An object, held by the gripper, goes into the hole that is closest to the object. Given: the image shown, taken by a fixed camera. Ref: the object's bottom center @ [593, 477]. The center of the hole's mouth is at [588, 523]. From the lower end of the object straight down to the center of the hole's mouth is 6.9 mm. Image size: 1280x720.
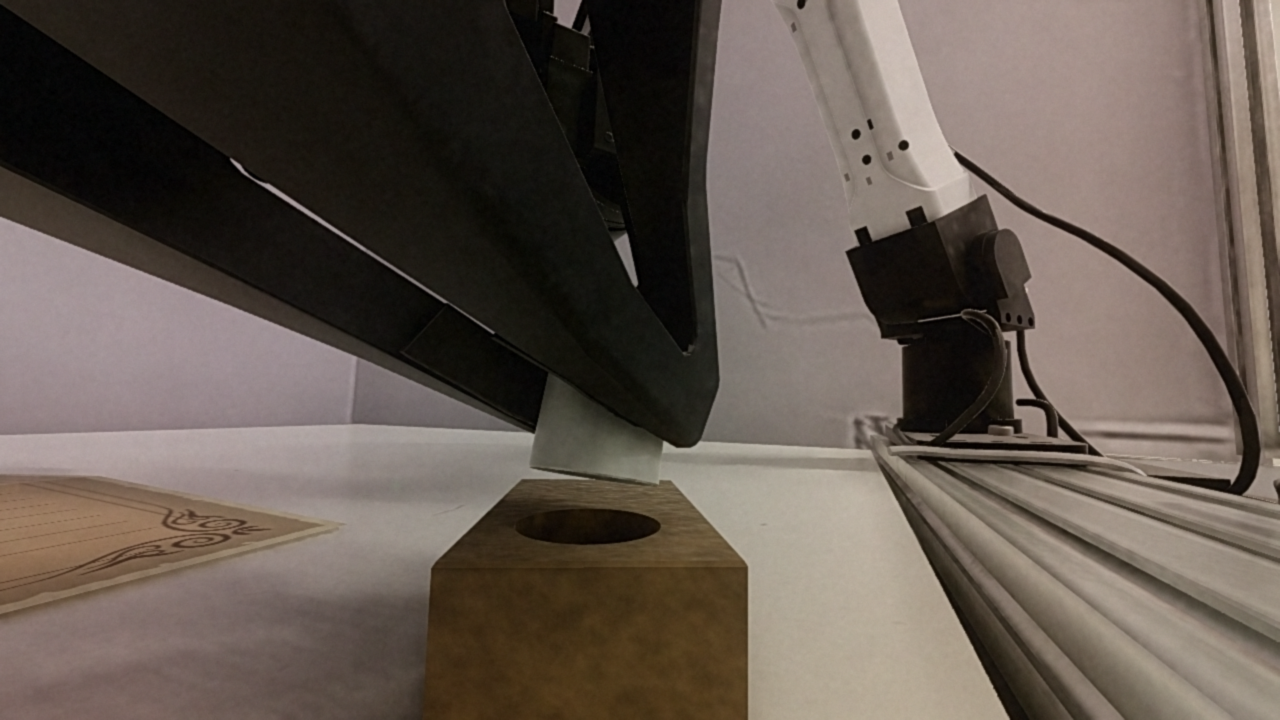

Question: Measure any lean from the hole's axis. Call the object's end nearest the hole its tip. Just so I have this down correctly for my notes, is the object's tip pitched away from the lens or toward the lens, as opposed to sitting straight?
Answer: Toward

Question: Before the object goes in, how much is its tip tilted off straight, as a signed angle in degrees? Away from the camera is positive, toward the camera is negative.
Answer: -10°

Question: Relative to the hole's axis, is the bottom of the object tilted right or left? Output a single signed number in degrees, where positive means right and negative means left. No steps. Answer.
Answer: -8

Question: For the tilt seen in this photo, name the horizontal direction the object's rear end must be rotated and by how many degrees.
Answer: Left, 8°
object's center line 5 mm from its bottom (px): [599, 444]
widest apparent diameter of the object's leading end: 132 px
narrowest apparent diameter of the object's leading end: 5 px
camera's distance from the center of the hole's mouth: 7.7 cm
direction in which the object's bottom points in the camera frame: [-0.14, 0.95, -0.28]
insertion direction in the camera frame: [-0.02, 1.00, -0.09]
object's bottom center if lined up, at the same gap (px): [590, 477]
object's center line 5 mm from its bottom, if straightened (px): [594, 443]
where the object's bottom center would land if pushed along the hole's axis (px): [592, 524]
